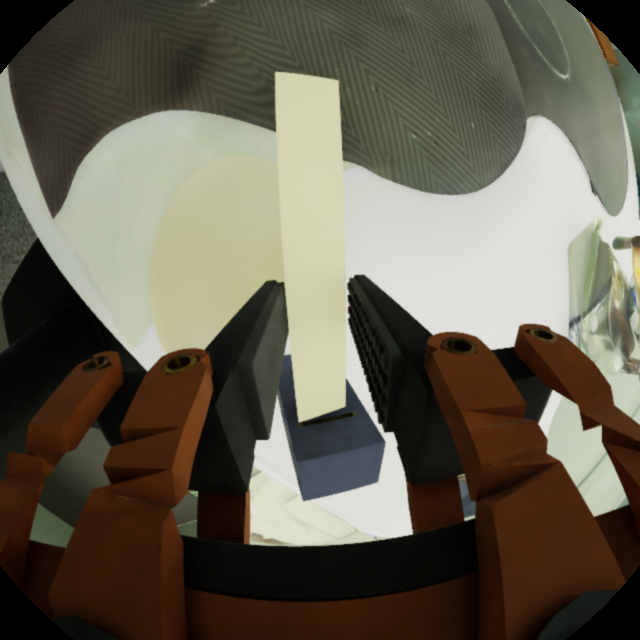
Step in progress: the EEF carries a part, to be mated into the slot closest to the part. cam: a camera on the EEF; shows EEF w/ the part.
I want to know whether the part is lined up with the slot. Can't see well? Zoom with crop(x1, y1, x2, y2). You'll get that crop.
crop(180, 200, 460, 480)
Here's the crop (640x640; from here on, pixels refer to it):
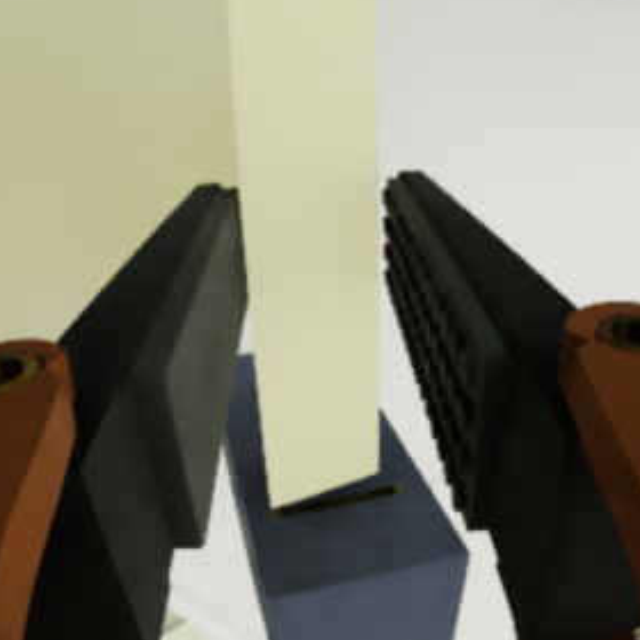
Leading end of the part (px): (325, 489)
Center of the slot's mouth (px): (338, 501)
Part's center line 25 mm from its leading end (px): (321, 392)
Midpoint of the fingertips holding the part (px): (313, 240)
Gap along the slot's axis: 3.5 mm
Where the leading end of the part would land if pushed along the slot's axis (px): (326, 501)
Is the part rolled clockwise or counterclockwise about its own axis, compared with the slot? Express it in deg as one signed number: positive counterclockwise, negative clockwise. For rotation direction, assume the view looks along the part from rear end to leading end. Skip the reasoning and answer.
11
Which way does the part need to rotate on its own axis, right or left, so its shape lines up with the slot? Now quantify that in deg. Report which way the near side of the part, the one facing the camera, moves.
11 degrees left
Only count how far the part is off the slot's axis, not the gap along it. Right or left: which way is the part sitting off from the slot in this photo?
left
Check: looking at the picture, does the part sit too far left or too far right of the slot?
Too far left
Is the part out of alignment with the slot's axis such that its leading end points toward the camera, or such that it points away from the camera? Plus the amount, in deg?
0 degrees
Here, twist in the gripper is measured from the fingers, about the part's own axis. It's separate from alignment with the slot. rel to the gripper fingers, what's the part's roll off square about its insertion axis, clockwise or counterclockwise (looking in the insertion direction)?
counterclockwise
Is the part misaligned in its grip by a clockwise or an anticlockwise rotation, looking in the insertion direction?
Anticlockwise
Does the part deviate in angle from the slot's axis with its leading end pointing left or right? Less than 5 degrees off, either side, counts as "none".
none
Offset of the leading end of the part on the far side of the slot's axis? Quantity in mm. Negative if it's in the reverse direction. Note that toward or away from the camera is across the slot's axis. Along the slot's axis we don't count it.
0.3
